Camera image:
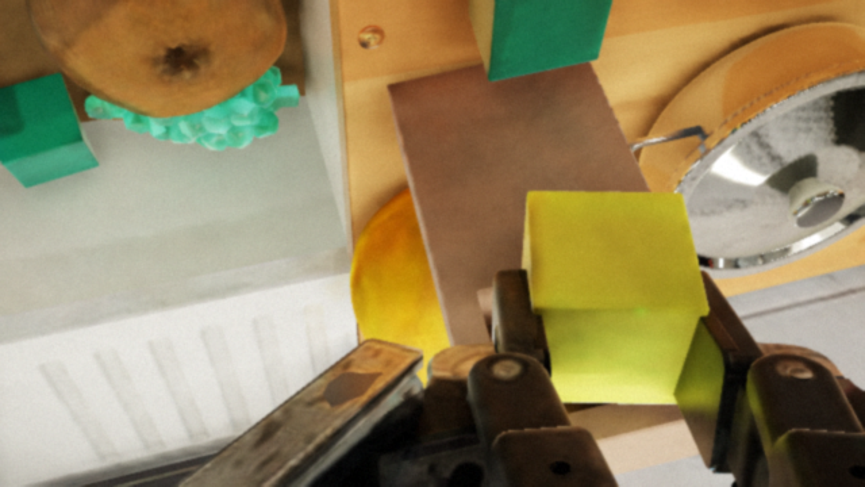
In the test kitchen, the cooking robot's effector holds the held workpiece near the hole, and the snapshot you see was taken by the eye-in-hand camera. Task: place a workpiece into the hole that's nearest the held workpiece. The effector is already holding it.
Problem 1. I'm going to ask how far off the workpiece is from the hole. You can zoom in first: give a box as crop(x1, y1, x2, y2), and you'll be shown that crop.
crop(350, 17, 820, 487)
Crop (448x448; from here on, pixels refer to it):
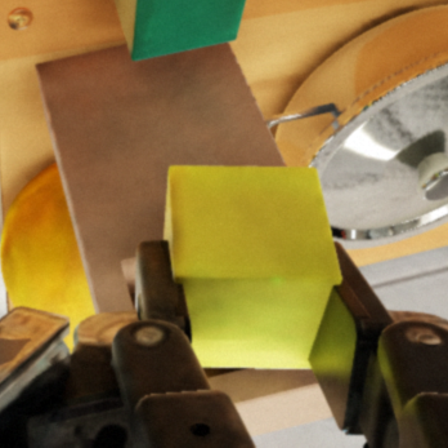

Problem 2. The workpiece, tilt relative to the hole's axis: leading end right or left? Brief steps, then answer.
Leading end at (232, 311)
20 mm back along its center line: (244, 250)
If it were straight, that would be at (239, 262)
The difference has a component of 3.8 px right
At about 5.2 px/mm, that's 3.8 / 5.2 = 0.7 mm
Its rear end leans asin(0.7 / 20) = 2° that way, so its leading end points left
Answer: left

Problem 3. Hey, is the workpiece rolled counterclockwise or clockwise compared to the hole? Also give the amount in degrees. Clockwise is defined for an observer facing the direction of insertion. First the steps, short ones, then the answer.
Across its leading end, its midline runs from (163, 309) to (302, 312)
Matched to the hole, that would run from (166, 323) to (298, 298)
So it's rolled about 14° clockwise
Answer: clockwise, 14°

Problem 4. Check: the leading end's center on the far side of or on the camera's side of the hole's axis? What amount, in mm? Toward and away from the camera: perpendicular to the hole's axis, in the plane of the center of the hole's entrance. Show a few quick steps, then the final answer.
Leading end at (232, 311), hole at (210, 304)
Gap along the axis ≈ 7.8 mm
Pushed straight in, it lands at (230, 327)
Its miss has a component of 20.6 px towards the camera
Scale that way ≈ 3.96 px/mm
Offset = 20.6 / 3.96 = 5.2 mm
Answer: camera's side, 5.2 mm

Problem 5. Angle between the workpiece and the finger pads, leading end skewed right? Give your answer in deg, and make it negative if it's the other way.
0

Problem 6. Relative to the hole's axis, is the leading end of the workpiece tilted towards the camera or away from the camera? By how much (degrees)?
towards, 9°

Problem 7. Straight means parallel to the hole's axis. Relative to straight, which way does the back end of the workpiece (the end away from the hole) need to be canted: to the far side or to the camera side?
Camera side
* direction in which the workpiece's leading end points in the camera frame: [0.03, 0.68, 0.73]
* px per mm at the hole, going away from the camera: 3.9
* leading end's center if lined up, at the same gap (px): (212, 287)
